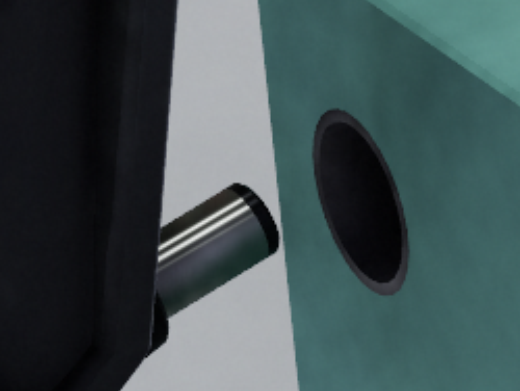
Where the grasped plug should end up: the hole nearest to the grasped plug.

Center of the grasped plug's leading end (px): (259, 215)
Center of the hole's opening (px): (360, 202)
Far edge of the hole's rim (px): (328, 213)
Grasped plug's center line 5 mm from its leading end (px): (198, 252)
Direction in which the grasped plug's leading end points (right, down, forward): [0.83, -0.51, 0.23]
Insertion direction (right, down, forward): [0.90, -0.30, 0.30]
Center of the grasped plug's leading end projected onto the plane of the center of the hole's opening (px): (333, 190)
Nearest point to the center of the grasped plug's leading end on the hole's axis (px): (285, 227)
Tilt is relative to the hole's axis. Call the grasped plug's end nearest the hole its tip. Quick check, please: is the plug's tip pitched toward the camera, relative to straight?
Yes
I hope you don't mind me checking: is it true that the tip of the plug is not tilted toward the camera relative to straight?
No
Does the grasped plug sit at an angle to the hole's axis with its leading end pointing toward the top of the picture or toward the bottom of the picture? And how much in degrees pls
Up, 12 degrees
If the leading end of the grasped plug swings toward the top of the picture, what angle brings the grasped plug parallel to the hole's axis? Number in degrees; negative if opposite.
-12
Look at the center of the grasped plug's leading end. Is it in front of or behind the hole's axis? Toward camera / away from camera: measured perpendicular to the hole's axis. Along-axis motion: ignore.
Behind
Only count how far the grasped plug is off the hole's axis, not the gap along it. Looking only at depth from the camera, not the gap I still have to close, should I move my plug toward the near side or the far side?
Toward the near side.
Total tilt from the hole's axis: 13 degrees
